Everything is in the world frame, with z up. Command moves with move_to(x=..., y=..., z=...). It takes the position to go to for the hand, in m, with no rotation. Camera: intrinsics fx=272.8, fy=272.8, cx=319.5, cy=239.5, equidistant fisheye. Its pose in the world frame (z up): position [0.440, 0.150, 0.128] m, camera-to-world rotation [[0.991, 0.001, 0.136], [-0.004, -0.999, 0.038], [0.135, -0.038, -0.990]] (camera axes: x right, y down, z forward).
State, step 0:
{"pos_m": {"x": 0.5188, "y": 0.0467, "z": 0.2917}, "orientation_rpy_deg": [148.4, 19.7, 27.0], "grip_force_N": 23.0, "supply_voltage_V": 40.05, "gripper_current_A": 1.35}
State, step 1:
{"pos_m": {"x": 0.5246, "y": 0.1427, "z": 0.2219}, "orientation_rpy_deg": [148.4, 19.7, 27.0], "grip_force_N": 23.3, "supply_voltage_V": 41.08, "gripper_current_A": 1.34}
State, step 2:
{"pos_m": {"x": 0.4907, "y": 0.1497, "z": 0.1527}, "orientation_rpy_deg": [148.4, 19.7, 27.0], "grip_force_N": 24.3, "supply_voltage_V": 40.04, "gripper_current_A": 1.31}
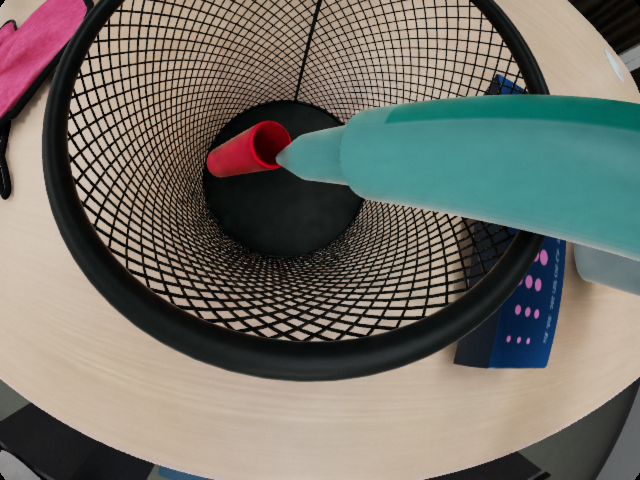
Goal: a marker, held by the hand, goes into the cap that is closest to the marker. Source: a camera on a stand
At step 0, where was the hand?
{"x": 0.5188, "y": 0.0467, "z": 0.2917}
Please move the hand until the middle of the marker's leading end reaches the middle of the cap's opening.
move_to(x=0.4879, y=0.1586, z=0.1417)
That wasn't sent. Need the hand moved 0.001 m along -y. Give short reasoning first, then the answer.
Now at {"x": 0.4907, "y": 0.1497, "z": 0.1527}
Move by {"x": 0.0000, "y": -0.0010, "z": 0.0000}
x: 0.4907 + 0.0000 = 0.4907
y: 0.1497 - 0.0010 = 0.1487
z: 0.1527 + 0.0000 = 0.1527
Answer: move_to(x=0.4907, y=0.1487, z=0.1527)
